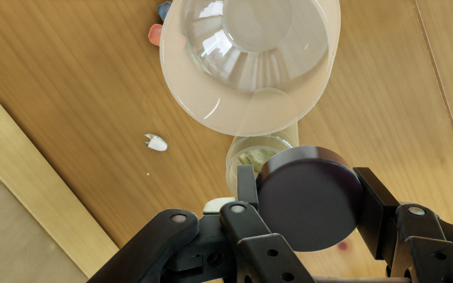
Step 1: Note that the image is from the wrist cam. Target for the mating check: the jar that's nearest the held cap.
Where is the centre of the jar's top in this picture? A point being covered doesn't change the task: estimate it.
(261, 177)
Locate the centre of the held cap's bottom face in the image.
(303, 192)
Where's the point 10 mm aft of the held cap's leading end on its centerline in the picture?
(307, 206)
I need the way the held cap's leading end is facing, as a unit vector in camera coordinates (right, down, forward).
[0.02, -0.41, 0.91]
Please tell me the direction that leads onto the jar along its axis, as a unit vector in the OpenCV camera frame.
[0.14, -0.46, 0.88]
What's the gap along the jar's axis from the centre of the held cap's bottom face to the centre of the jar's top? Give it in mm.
35.9 mm
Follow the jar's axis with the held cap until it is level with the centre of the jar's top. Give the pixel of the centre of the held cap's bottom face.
(300, 151)
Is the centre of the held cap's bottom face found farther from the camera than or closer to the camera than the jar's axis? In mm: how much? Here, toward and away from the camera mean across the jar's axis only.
Closer, 16.3 mm
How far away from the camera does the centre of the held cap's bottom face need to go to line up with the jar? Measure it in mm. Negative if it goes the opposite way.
16.3
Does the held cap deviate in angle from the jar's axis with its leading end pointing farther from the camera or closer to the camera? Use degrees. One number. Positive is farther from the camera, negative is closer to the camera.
3
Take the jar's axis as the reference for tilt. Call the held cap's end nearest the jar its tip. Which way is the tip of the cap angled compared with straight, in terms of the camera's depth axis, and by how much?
Away from the camera, 3°
